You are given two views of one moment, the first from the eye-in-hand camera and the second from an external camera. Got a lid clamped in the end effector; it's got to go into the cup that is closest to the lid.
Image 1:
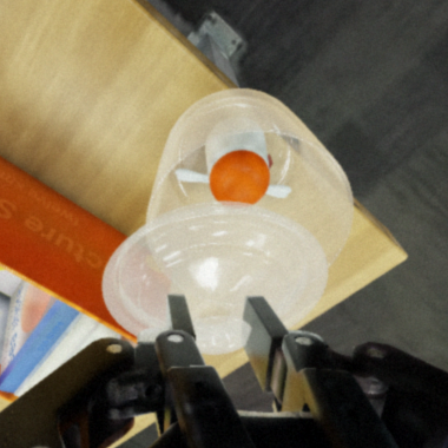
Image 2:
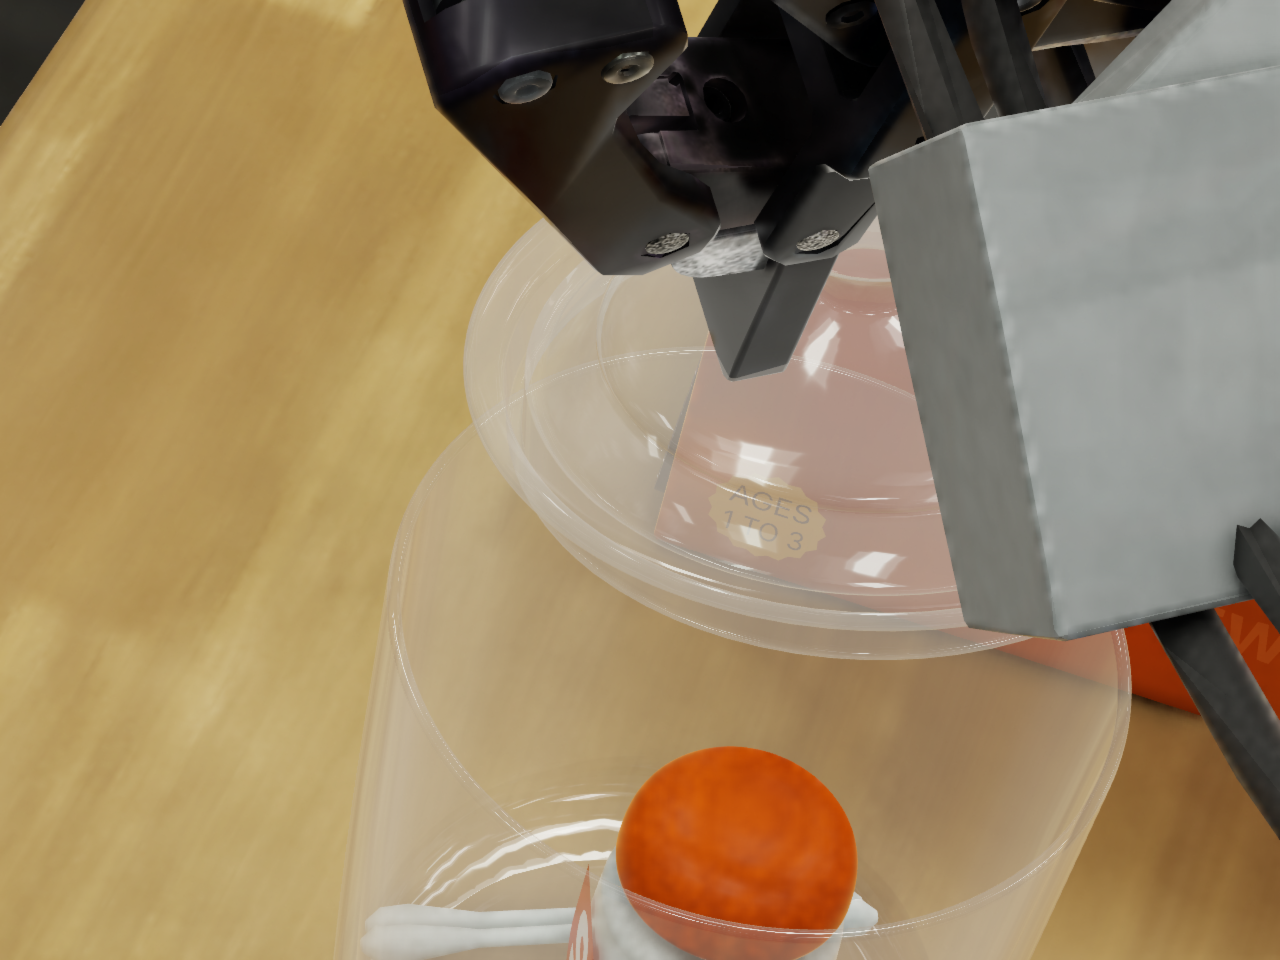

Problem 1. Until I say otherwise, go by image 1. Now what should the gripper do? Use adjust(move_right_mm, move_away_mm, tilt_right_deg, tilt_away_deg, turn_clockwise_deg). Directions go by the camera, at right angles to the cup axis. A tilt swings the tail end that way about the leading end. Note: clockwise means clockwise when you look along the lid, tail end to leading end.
adjust(17.9, -12.0, -2, -13, 0)
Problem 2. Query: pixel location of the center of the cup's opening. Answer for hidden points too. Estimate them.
(245, 229)
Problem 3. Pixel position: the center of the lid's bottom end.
(209, 274)
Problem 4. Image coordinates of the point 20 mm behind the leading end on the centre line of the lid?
(213, 311)
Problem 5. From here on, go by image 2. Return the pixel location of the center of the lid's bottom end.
(858, 431)
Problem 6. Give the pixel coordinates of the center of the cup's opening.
(763, 627)
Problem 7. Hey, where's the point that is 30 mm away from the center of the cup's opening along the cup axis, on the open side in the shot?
(814, 461)
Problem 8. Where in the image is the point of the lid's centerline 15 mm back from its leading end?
(865, 330)
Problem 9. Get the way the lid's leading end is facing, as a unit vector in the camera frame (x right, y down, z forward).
[-0.02, 0.78, 0.63]
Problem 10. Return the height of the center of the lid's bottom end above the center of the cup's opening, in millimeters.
14.5
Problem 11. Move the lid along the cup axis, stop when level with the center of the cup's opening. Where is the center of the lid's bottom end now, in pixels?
(834, 509)
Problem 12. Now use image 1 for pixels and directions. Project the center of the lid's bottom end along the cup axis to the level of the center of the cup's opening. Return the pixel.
(208, 256)
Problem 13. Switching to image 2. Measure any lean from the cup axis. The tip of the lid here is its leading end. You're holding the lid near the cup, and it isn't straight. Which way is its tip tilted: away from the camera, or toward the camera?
toward
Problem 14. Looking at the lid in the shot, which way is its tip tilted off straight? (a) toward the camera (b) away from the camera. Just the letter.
a
